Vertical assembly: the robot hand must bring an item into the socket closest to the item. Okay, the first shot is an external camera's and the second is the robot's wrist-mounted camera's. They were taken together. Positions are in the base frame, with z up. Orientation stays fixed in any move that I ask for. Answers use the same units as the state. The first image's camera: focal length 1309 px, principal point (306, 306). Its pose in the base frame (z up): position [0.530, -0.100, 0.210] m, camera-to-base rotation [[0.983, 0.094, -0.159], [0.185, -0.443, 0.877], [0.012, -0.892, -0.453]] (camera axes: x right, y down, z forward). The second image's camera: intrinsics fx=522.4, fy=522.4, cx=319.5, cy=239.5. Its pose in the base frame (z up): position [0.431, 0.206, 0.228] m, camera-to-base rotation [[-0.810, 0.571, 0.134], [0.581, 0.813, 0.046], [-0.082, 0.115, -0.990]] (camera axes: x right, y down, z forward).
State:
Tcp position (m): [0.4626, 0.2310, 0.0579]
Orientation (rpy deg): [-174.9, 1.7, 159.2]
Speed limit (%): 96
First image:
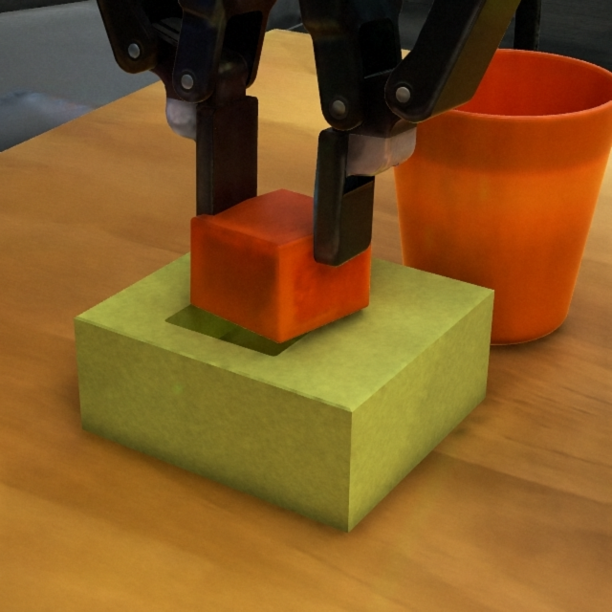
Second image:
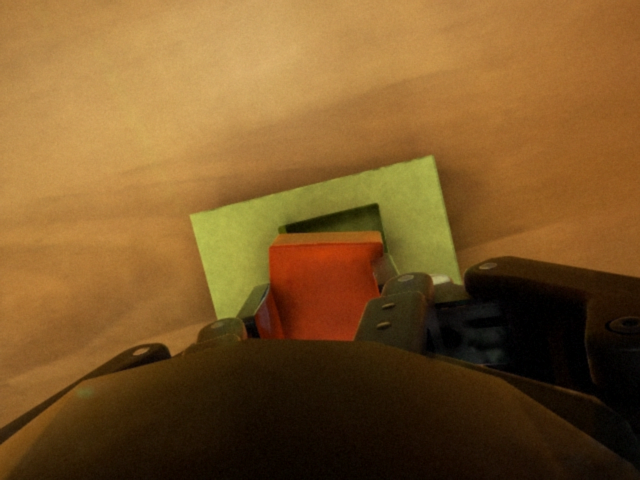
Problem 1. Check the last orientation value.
[-174.9, 1.7, 159.2]
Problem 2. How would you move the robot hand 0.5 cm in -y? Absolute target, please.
[0.4626, 0.2260, 0.0579]
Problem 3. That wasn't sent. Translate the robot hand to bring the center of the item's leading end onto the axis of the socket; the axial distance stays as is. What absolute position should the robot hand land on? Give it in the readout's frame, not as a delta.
[0.4565, 0.2279, 0.0579]
